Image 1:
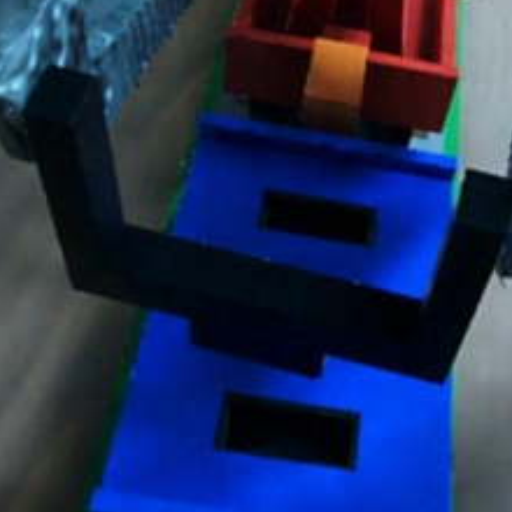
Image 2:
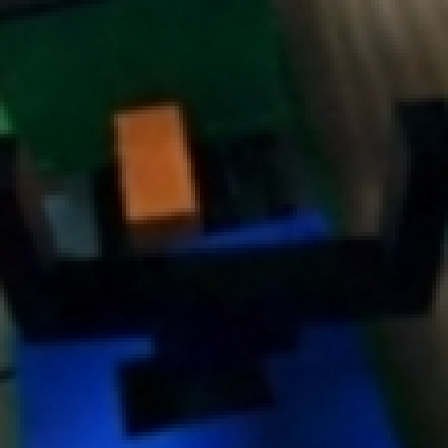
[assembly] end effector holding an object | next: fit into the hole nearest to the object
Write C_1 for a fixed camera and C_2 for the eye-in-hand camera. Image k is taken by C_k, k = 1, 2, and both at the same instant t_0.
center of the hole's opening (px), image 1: (288, 430)
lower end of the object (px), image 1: (262, 347)
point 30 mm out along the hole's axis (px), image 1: (312, 316)
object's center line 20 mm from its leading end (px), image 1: (265, 269)
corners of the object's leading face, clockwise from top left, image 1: (207, 311), (330, 343), (318, 384), (192, 351)
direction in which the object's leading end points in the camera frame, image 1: [-0.09, 0.48, 0.87]
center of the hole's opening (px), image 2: (192, 383)
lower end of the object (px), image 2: (226, 337)
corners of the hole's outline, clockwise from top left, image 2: (121, 368), (252, 338), (267, 400), (130, 431)
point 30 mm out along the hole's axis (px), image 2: (172, 311)
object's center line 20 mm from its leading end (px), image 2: (219, 259)
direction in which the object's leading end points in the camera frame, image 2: [0.09, 0.75, 0.66]
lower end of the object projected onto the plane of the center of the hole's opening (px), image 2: (233, 382)
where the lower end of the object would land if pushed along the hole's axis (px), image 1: (252, 418)
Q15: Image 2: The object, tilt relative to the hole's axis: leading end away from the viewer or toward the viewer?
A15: toward
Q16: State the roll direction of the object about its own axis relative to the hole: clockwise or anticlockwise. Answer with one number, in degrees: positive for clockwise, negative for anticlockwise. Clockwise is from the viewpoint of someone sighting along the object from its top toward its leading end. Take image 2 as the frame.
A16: 7.8
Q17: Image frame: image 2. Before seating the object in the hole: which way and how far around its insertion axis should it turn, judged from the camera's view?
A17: counterclockwise 7.8°
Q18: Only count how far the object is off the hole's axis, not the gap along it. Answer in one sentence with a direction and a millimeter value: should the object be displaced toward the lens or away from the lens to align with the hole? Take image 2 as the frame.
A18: It should be displaced 1.3 mm away from the lens.
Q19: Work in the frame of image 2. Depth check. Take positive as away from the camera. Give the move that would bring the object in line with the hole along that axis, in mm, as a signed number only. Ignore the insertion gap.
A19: +1.3
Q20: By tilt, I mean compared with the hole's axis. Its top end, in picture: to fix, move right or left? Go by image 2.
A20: left
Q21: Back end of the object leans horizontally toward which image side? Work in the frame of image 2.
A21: Right
